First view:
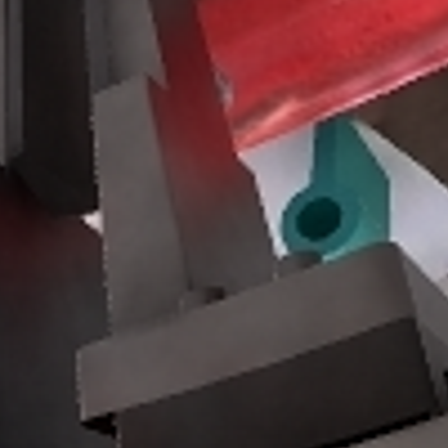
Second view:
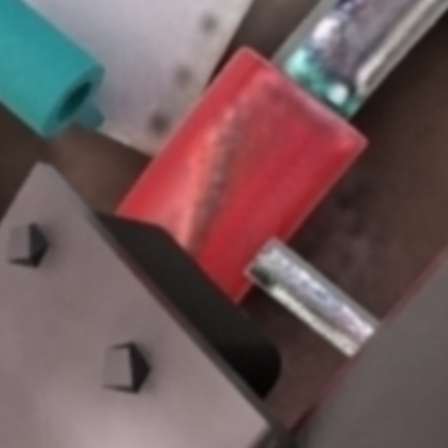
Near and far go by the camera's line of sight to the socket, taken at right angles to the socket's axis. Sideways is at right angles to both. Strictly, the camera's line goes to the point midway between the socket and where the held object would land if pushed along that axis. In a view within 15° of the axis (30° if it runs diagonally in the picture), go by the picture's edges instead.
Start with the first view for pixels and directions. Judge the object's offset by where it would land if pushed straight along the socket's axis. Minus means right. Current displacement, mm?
1 mm
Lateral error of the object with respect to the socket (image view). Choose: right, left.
Left
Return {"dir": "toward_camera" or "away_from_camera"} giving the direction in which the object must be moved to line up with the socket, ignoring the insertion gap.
{"dir": "away_from_camera"}
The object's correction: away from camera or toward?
Away from the camera.
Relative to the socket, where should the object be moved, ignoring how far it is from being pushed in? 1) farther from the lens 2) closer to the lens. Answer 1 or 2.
1
